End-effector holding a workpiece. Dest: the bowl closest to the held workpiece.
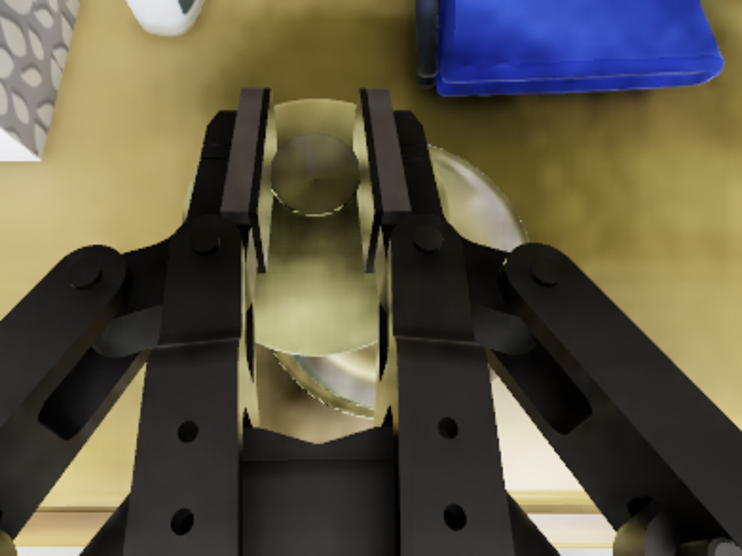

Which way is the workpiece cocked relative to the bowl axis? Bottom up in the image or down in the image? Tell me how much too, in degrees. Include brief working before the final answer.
Bottom at (316,214)
20 mm back along its center line: (315,186)
If it were straight, that would be at (314,188)
The difference has a component of 1.4 px up in the image
At about 3.82 px/mm, that's 1.4 / 3.82 = 0.4 mm
Its upper end leans asin(0.4 / 20) = 1° that way, so its bottom points down in the image
Answer: Down, 1°
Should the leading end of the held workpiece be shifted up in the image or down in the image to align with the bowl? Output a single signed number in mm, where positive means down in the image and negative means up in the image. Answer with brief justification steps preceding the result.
Bottom at (316,214), bowl at (393,261)
Gap along the axis ≈ 29.4 mm
Pushed straight in, it lands at (318,242)
Its miss has a component of 19.5 px up in the image
Scale that way ≈ 2.97 px/mm
Offset = 19.5 / 2.97 = 6.6 mm
Answer: 6.6
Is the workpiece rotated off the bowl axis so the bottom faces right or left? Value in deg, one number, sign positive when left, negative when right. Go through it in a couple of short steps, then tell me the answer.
Bottom at (316,214)
20 mm back along its center line: (315,186)
If it were straight, that would be at (314,188)
The difference has a component of 1.0 px right
At about 4.11 px/mm, that's 1.0 / 4.11 = 0.2 mm
Its upper end leans asin(0.2 / 20) = 1° that way, so its bottom points left
Answer: 1
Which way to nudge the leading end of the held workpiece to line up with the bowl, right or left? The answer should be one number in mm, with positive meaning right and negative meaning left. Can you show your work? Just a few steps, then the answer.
Bottom at (316,214), bowl at (393,261)
Gap along the axis ≈ 29.4 mm
Pushed straight in, it lands at (318,242)
Its miss has a component of 74.8 px left
Scale that way ≈ 3.03 px/mm
Offset = 74.8 / 3.03 = 24.7 mm
Answer: 24.7
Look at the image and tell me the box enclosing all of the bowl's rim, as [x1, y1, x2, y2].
[267, 148, 522, 400]
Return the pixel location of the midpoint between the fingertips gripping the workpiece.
(315,136)
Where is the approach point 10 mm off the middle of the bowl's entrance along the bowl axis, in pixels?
(397,254)
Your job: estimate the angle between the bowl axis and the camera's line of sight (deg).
15°
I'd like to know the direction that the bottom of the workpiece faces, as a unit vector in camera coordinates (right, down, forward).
[0.00, 0.41, 0.91]
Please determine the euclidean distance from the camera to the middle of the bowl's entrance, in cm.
16.8 cm
